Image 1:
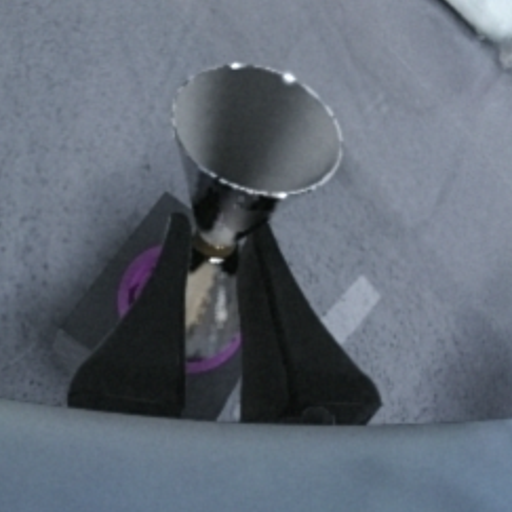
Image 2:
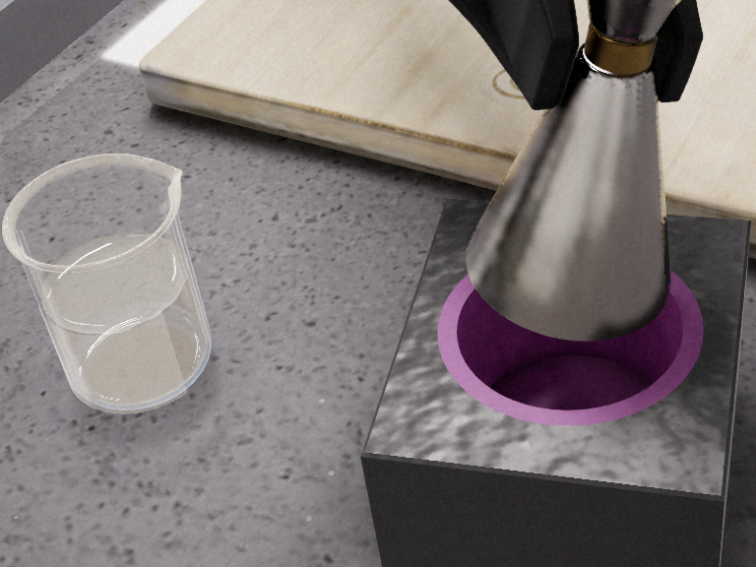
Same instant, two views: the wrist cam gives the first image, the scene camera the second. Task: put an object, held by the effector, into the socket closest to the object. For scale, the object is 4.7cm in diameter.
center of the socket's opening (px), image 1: (184, 305)
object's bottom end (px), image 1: (189, 307)
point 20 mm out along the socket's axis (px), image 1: (200, 291)
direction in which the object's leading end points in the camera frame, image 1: [-0.20, 0.52, 0.83]
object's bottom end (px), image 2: (567, 267)
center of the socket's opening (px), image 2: (568, 325)
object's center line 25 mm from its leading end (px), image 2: (587, 183)
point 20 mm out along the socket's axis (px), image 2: (566, 262)
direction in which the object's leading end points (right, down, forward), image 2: [-0.08, 0.72, 0.69]
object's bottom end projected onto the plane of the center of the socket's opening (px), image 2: (569, 308)
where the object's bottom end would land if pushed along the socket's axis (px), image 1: (179, 316)
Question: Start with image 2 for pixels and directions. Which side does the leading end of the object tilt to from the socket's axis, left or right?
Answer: left
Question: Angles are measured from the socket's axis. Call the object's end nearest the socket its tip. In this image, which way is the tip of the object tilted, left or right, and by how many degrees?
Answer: Left, 11.2 degrees
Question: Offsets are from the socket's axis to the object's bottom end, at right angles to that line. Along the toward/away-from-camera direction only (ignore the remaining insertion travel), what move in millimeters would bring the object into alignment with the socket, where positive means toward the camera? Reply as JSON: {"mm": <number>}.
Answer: {"mm": 5.8}
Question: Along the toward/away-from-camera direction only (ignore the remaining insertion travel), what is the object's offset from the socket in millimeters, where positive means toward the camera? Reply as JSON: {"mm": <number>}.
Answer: {"mm": -5.8}
